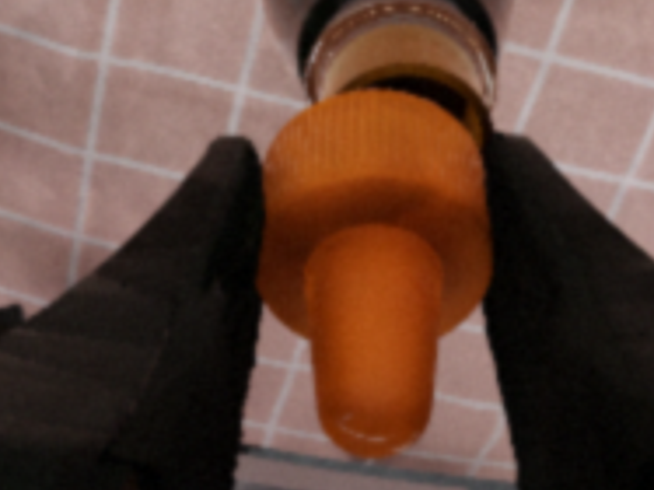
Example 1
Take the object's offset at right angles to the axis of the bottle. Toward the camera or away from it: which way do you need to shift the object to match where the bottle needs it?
Toward
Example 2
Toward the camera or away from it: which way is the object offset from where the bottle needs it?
Away
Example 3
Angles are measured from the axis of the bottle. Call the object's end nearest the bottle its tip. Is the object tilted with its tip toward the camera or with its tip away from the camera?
It's tilted 3° with its tip toward the camera.
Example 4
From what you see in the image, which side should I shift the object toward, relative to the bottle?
The right
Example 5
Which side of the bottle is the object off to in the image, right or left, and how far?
Left, 5 mm
